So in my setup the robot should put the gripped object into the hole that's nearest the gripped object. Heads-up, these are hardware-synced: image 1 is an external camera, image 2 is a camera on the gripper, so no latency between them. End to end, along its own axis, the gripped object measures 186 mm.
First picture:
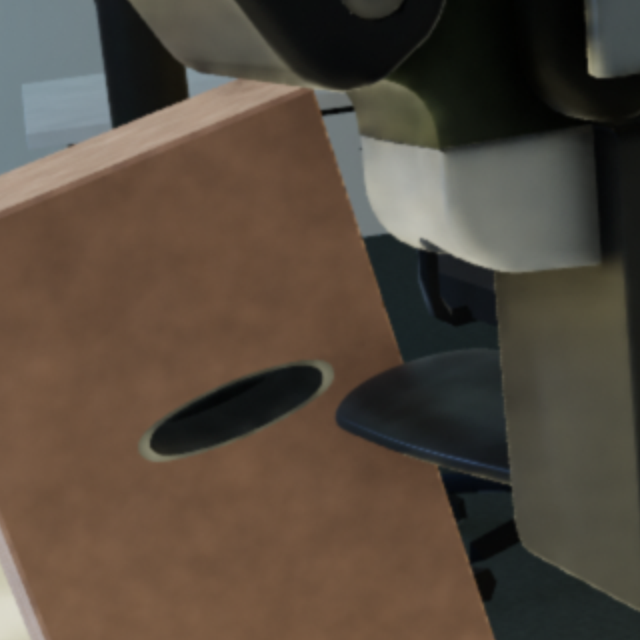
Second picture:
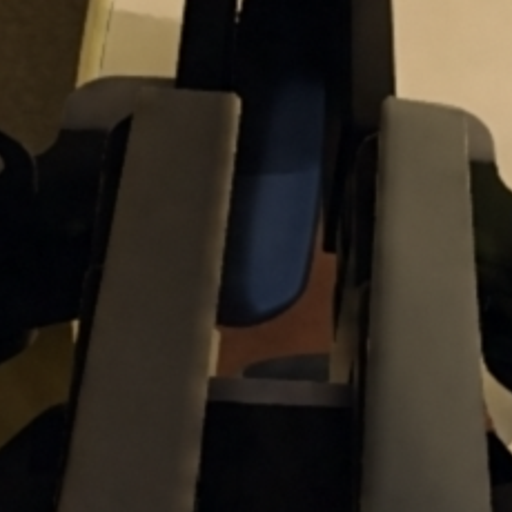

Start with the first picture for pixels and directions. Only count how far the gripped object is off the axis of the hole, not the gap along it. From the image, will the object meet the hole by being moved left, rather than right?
Yes
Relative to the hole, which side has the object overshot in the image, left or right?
Right
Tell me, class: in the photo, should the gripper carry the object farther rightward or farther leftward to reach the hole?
It should carry it farther leftward.
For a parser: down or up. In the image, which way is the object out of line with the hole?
up
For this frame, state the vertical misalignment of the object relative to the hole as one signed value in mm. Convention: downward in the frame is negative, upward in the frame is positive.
+6.7 mm
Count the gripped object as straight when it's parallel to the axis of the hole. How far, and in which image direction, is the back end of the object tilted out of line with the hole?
1.6° to the right
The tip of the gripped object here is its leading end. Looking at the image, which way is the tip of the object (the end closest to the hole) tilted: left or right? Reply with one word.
left
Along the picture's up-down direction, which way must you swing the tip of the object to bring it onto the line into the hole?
Upward
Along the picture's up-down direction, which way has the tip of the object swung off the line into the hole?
Downward
